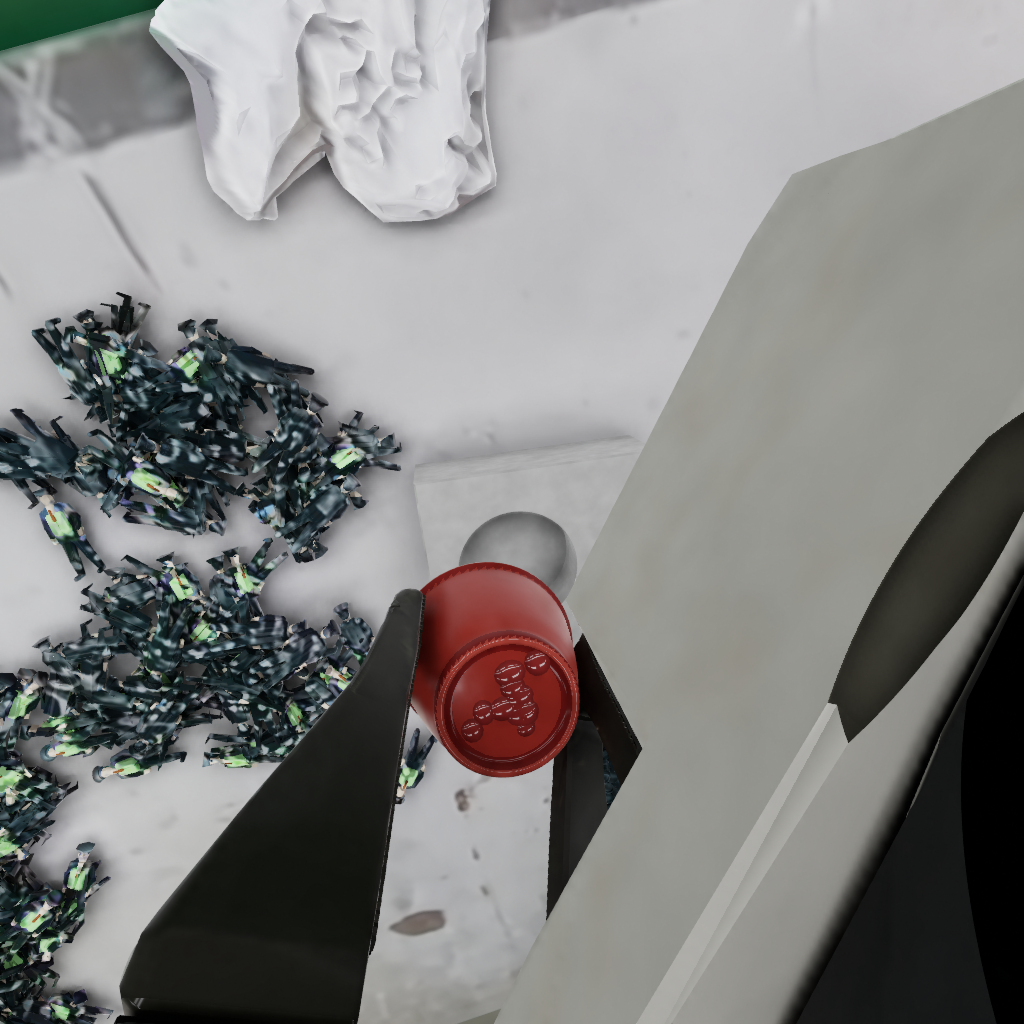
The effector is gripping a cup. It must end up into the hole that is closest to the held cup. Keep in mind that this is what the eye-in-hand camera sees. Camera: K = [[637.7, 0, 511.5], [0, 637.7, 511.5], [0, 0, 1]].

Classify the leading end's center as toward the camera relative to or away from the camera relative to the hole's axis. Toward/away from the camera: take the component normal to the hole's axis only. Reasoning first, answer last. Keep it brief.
Leading end at [484, 650], hole at [518, 569]
Gap along the axis ≈ 86.7 mm
Pushed straight in, it lands at [464, 531]
Its miss has a component of 51.4 px toward the camera
Scale that way ≈ 2.68 px/mm
Offset = 51.4 / 2.68 = 19.2 mm
Answer: Toward
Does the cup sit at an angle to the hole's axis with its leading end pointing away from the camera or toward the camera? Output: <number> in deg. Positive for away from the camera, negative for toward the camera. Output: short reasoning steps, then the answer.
If it were straight, the cup would be seen about 28° from end-on
It's seen about 19° from end-on
Its back end leans 28 - 19 = 9° toward the camera, so its leading end points away from the camera
Answer: 9
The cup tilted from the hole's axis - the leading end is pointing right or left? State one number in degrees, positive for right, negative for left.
-6
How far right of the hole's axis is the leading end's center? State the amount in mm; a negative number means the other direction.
-14.7
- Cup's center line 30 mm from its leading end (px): [507, 704]
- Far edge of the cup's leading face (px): [509, 730]
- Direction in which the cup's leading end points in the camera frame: [-0.17, -0.10, 0.98]
